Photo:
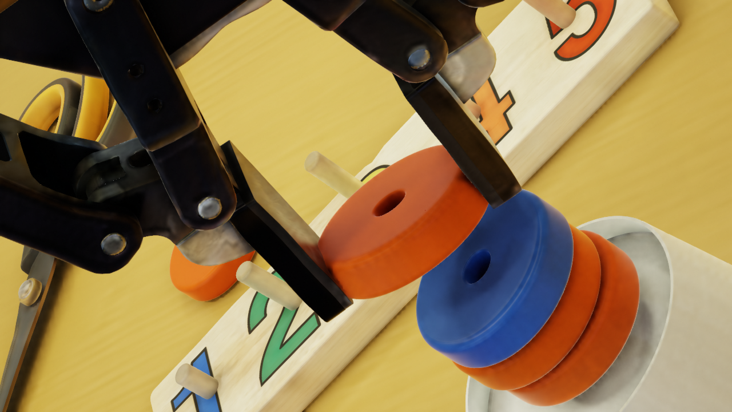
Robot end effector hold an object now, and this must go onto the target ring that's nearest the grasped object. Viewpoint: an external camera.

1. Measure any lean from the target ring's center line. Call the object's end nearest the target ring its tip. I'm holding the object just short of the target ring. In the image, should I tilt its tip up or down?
Up
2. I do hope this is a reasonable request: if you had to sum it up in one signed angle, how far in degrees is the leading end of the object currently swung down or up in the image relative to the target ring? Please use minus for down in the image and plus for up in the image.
-18°
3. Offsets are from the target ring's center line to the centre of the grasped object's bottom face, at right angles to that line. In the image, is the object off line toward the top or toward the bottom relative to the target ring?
Toward the bottom
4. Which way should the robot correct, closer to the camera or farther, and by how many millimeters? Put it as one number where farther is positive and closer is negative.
-2.4 mm
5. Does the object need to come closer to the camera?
Yes.
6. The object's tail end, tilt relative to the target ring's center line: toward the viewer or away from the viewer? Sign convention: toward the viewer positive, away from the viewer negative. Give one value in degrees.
-8
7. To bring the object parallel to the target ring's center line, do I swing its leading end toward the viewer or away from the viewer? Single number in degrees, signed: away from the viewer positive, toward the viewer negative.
8
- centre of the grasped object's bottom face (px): [417, 239]
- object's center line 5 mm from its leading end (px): [402, 220]
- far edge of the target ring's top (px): [435, 240]
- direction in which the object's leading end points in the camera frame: [0.57, 0.74, 0.35]
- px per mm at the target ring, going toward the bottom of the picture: 4.9
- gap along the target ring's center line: 13.8 mm
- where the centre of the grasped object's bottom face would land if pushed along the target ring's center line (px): [465, 270]
